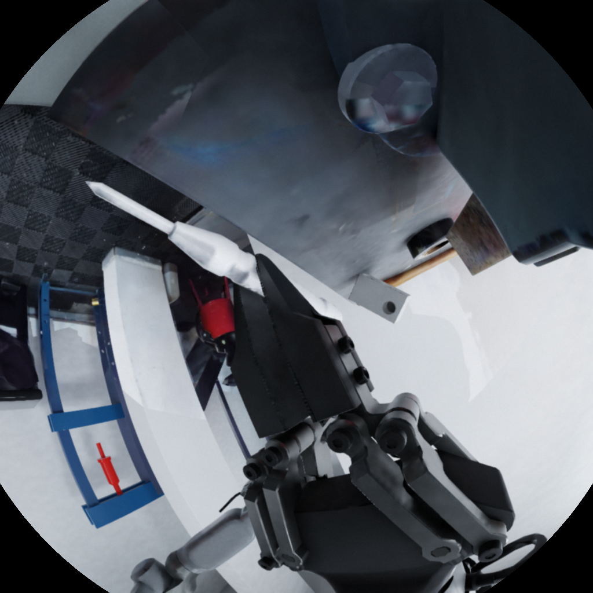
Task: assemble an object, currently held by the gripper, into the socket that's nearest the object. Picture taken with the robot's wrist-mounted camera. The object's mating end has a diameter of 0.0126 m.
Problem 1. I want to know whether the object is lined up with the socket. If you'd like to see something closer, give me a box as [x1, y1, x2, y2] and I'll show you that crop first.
[280, 220, 430, 370]
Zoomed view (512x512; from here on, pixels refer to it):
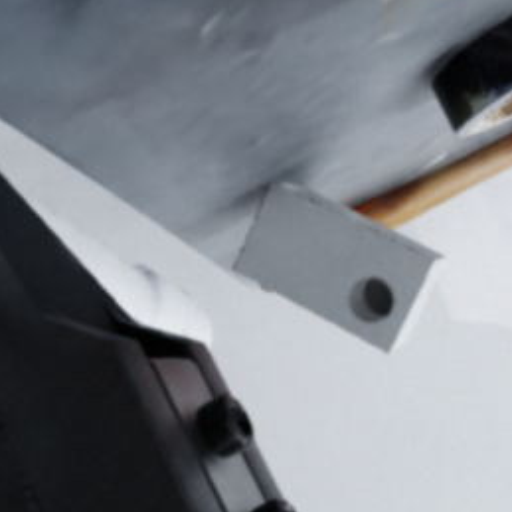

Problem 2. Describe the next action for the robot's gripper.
Tilt the object's back end 8.0° right and 21.9° down in the image, pivoting on its leading end. Shift the object 5.0 mm down in the image. Then guide it straight in.

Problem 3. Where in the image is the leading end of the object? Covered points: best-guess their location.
(190, 340)

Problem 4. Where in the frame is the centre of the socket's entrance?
(370, 299)

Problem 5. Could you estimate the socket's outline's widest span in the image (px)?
46 px

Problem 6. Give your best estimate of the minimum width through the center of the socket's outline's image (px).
44 px

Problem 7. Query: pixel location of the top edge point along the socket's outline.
(371, 276)

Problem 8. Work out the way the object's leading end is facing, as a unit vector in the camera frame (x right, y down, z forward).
[0.62, 0.34, 0.71]

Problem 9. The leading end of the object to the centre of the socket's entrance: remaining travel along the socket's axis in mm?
Hard to tell when looking along the axis: roughly 131 to 160 mm. A look from the side would help.

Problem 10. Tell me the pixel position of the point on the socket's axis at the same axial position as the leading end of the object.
(192, 370)

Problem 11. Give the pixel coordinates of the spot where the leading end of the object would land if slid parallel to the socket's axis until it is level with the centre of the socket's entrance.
(369, 284)
